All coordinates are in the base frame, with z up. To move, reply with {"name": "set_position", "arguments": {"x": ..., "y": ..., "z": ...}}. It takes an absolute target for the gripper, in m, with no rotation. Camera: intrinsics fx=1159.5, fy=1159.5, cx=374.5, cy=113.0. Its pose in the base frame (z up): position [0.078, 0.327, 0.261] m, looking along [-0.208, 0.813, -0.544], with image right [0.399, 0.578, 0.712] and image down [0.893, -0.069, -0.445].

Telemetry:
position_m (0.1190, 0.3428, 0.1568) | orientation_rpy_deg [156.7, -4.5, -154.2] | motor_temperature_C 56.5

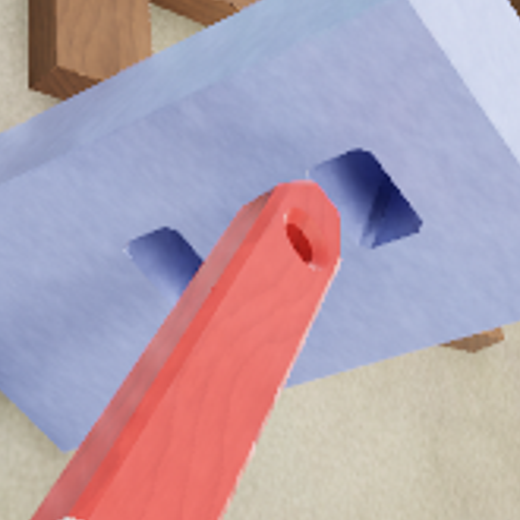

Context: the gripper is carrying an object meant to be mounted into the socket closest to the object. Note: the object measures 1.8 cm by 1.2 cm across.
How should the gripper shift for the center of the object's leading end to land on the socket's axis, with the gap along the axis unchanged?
{"name": "set_position", "arguments": {"x": 0.1271, "y": 0.3485, "z": 0.1584}}
